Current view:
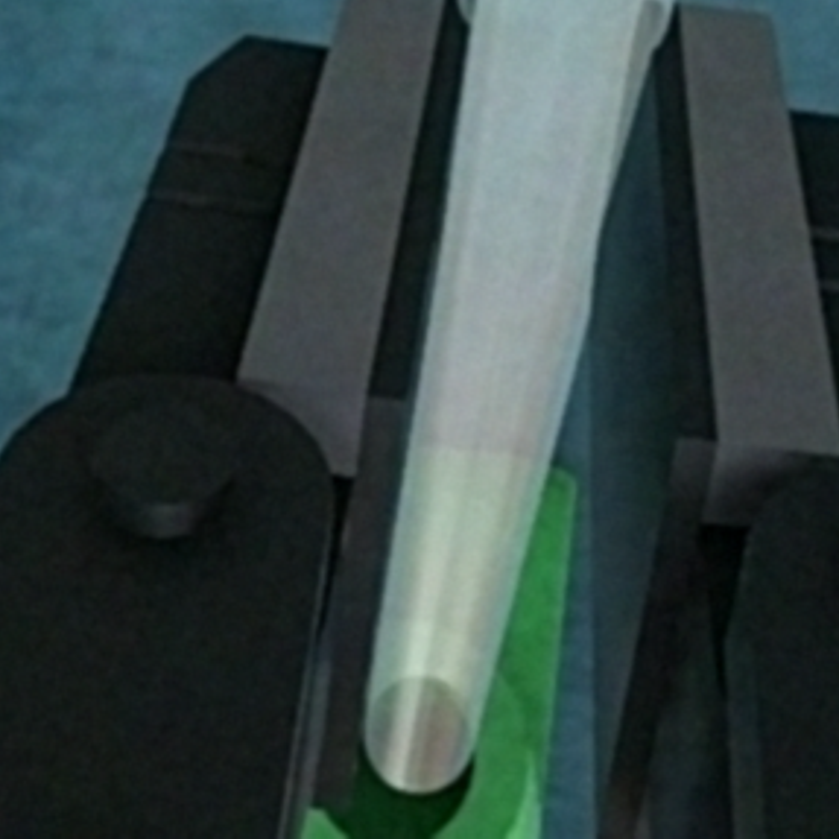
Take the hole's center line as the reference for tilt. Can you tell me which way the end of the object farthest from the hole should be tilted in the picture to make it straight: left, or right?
Left

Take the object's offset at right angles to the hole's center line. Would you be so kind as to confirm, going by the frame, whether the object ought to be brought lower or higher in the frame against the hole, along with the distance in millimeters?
Lower, 1.6 mm

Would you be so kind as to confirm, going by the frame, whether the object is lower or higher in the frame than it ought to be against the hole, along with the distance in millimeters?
Higher, 1.6 mm

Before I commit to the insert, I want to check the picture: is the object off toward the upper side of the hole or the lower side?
It's off toward the upper side in the picture.

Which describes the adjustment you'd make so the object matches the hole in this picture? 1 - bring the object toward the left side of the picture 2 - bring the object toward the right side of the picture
1

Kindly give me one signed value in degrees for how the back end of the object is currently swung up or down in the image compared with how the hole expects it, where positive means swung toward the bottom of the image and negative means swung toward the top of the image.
-2.3°

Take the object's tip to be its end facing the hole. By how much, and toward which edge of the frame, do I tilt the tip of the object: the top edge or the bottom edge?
2.3° toward the top edge
